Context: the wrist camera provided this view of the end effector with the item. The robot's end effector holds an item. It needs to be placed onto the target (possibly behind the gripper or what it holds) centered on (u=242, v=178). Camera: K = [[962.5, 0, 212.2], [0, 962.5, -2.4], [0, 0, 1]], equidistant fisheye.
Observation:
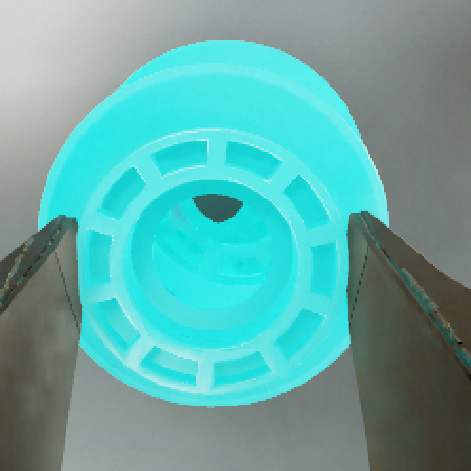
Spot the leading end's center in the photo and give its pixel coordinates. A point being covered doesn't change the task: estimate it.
[213, 238]
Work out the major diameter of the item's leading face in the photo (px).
349 px
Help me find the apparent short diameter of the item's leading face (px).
338 px
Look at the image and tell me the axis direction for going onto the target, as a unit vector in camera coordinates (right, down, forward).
[-0.10, 0.22, 0.97]
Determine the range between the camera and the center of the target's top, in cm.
18.7 cm
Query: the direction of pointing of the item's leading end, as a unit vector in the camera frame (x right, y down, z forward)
[0.02, 0.09, 1.00]
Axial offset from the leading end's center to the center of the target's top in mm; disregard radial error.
Can't tell exactly from nearly end-on: about 3 to 22 mm. A side view would help.
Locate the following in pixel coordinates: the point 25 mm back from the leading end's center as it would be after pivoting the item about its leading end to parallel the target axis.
[229, 243]
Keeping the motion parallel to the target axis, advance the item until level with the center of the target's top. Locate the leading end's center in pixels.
[206, 236]
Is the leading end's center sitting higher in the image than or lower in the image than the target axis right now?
lower
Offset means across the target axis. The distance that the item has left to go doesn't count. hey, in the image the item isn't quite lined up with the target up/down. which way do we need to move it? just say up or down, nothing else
up
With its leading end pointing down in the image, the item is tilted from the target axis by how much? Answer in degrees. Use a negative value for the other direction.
-7.7
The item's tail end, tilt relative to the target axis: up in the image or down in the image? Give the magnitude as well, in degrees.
down, 7.7 degrees
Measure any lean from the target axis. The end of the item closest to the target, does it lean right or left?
It leans right.
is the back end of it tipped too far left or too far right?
left
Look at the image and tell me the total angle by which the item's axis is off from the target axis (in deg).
10.1 degrees
